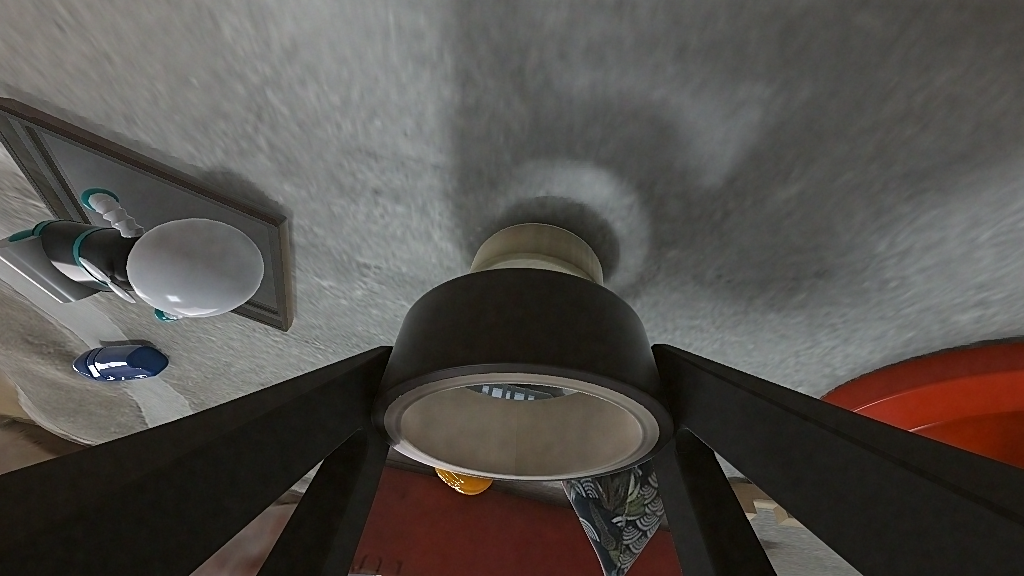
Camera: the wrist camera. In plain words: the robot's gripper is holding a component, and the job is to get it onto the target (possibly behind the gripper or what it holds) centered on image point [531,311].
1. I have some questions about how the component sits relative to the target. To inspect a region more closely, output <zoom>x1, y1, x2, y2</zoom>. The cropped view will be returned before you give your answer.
<zoom>310, 146, 740, 576</zoom>
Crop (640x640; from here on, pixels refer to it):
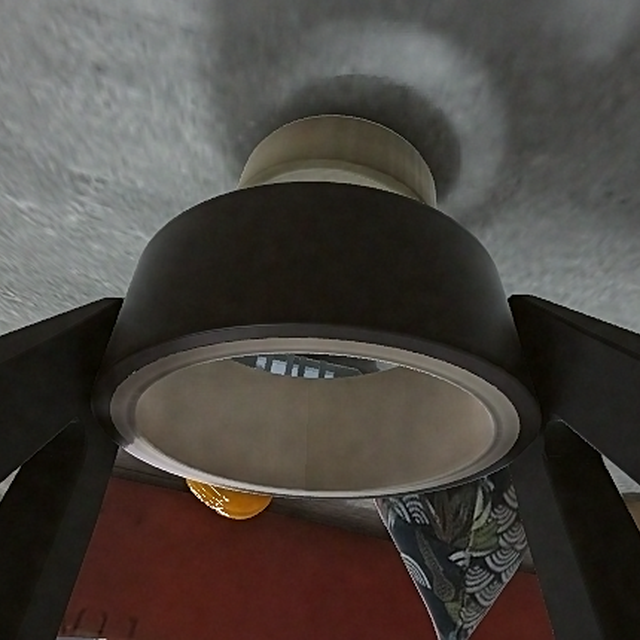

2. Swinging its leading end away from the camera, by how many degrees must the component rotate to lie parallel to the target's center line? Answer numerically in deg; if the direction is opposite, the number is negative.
1

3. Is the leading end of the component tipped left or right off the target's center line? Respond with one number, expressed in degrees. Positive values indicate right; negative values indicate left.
-6

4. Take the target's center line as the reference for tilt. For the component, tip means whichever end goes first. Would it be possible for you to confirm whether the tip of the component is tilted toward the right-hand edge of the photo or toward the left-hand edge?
It is tilted toward the left-hand edge.

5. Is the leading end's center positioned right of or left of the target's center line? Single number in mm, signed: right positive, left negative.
-1

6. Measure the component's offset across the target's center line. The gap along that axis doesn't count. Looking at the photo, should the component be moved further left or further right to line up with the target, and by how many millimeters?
Further right, 1 mm

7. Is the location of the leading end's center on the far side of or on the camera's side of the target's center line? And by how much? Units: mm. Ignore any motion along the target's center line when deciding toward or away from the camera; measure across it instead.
2 mm to the far side

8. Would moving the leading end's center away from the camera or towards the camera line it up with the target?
Towards
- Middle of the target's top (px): (329, 246)
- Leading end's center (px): (314, 311)
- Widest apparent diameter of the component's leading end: 365 px
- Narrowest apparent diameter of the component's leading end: 210 px
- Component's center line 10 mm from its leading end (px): (312, 381)
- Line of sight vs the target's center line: 47 degrees
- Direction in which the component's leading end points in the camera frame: [0.05, -0.71, 0.71]
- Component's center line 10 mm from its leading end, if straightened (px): (304, 379)
